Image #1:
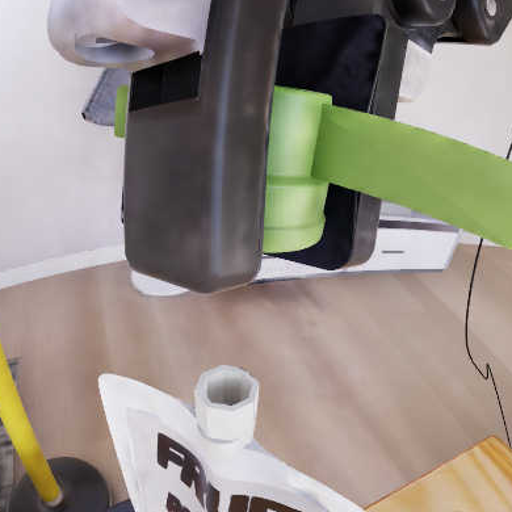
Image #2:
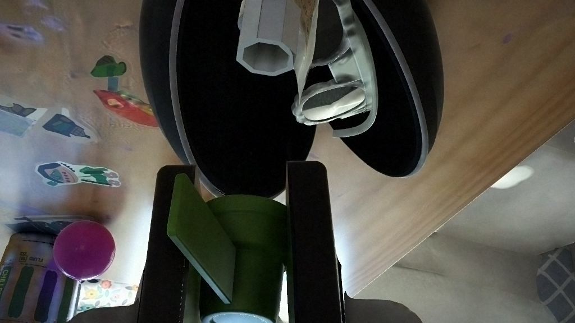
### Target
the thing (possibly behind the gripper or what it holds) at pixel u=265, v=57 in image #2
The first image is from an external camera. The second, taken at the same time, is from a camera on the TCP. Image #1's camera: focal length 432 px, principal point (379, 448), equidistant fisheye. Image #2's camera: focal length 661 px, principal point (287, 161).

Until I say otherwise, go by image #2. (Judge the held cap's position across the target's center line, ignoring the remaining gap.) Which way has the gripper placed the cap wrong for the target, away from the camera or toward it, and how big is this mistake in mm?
Away from the camera, 3 mm.
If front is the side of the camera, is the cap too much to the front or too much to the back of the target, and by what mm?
Too much to the back, 3 mm.
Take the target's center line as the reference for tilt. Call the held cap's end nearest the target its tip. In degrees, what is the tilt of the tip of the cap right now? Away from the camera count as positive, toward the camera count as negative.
+4°
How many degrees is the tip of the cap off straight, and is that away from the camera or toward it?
4°, away from the camera
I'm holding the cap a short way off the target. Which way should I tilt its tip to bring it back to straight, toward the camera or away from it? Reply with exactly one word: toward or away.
toward
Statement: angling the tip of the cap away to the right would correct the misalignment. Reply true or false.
true
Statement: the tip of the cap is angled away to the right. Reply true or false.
false
